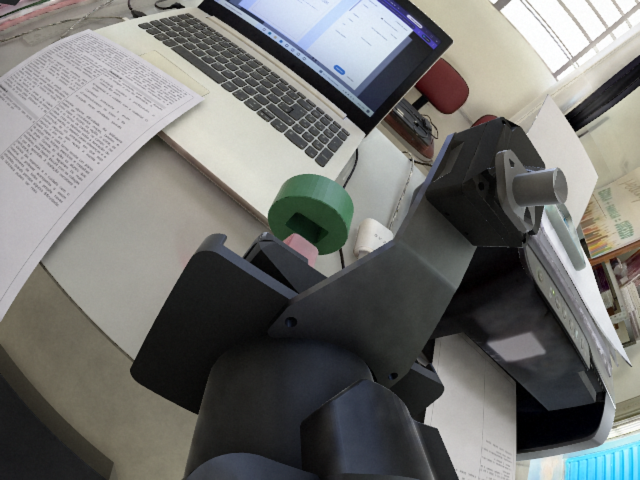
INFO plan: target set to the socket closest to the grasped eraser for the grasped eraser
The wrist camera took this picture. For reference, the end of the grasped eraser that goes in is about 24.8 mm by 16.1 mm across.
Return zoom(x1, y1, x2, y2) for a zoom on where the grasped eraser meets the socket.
zoom(250, 200, 350, 300)
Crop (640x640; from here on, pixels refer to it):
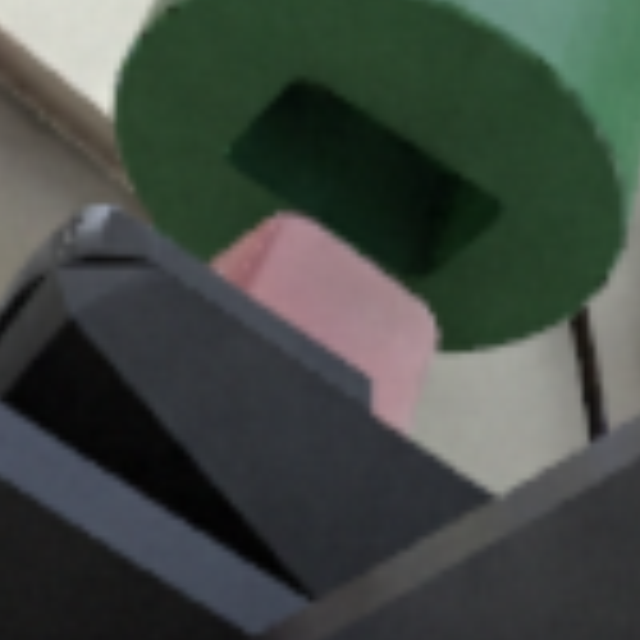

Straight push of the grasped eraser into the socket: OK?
Not yet. Swing the grasped eraser's rear end 4 degrees to the right and 3 degrees toward the viewer, pivoting on its leading end. Twist it 3 degrees anticlockwise, as seen from its rear end. Then guide it straight in.

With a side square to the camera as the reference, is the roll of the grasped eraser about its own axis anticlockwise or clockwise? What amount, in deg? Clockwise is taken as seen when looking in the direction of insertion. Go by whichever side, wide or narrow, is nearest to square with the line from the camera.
Clockwise, 19 degrees
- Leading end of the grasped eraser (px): (330, 280)
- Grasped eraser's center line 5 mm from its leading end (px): (313, 316)
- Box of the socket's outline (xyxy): [217, 70, 512, 285]
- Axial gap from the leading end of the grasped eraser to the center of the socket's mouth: 13.8 mm
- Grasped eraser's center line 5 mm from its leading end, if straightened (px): (317, 316)
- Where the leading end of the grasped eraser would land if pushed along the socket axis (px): (364, 187)
